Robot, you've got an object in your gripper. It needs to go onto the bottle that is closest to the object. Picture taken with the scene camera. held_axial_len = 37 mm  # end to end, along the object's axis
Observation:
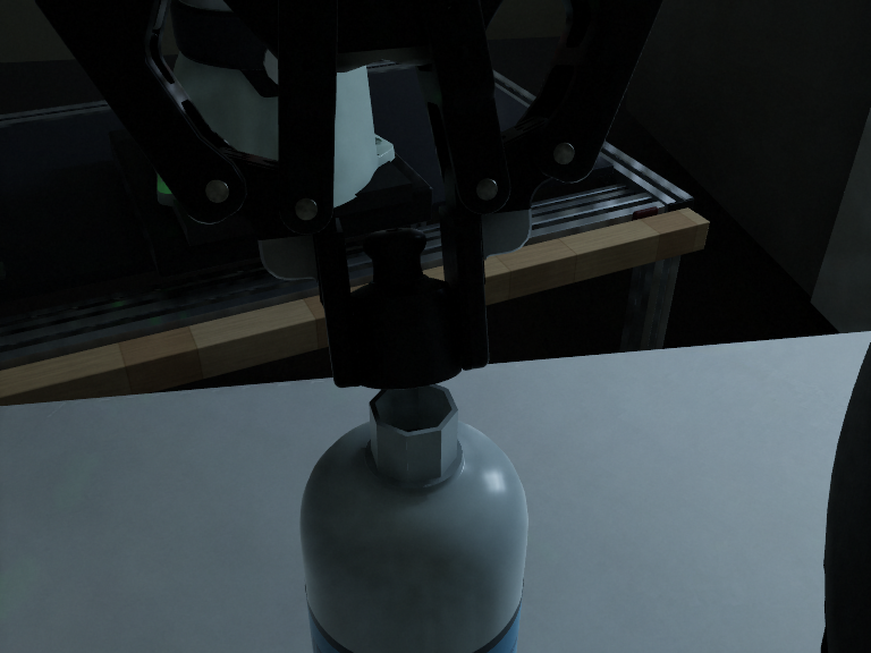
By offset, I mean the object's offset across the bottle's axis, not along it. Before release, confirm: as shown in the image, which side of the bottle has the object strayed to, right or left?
Left
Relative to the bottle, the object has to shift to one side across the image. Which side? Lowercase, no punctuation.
right
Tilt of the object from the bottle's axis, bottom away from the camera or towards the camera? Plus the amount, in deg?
Towards, 23.2°
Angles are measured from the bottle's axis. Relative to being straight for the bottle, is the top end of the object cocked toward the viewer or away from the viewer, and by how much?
Away from the viewer, 23.2°
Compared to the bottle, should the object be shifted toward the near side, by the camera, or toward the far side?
Toward the near side, 4.8 mm.
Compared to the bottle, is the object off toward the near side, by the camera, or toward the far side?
Toward the far side, 4.8 mm.
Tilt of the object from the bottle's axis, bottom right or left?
Right
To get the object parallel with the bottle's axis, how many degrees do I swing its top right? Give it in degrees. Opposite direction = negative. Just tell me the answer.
+5.6
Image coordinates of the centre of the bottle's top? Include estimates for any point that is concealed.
(413, 406)
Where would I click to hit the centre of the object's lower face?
(409, 375)
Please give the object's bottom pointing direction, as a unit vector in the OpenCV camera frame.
[0.10, 0.97, 0.21]
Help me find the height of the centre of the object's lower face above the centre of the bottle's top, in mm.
6.1 mm
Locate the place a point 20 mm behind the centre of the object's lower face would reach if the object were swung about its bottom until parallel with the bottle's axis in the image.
(408, 309)
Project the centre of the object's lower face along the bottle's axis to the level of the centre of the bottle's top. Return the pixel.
(409, 394)
